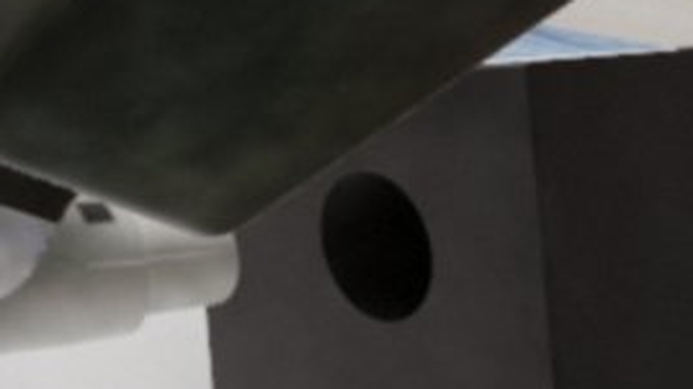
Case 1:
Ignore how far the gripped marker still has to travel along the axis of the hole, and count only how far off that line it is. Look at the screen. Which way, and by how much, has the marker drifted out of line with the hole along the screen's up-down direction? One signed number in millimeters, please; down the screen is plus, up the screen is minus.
-2 mm
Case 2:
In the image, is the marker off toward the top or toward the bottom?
Top
